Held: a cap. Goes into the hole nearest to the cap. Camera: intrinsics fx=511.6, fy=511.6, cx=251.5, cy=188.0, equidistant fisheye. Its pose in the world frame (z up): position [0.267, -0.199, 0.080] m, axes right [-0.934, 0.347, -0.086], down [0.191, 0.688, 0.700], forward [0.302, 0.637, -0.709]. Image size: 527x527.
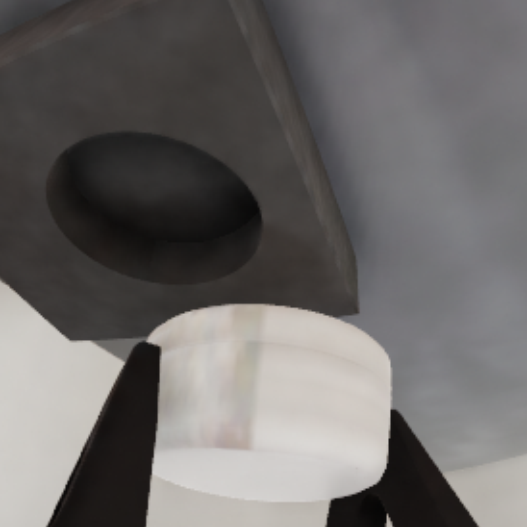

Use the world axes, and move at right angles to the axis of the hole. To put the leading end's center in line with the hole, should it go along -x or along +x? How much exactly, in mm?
19.7 mm +x
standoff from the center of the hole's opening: 24.0 mm
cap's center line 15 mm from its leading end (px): x=259, y=448
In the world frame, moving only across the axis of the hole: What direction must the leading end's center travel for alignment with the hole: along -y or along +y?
-y
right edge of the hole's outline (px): x=261, y=239
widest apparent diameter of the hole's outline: 222 px
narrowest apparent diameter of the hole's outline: 144 px
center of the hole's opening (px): x=150, y=220
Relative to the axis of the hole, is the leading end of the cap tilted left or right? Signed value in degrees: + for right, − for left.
1
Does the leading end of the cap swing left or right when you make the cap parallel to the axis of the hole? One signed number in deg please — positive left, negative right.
1
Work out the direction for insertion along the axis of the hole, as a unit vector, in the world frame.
[0.00, 0.00, -1.00]
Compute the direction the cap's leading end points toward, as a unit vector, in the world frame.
[-0.01, 0.01, -1.00]
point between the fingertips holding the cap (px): x=263, y=397
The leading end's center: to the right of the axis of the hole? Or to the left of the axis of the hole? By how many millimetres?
25.2 mm right
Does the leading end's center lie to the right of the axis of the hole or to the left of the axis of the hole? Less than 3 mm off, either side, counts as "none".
right
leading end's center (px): x=267, y=365
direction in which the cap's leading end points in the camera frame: [0.10, -0.70, 0.71]
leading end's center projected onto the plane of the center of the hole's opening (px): x=275, y=256
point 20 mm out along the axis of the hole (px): x=126, y=308
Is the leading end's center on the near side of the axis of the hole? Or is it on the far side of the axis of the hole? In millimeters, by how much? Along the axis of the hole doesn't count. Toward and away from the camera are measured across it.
4.4 mm to the far side
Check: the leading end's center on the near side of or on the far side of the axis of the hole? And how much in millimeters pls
4.4 mm to the far side
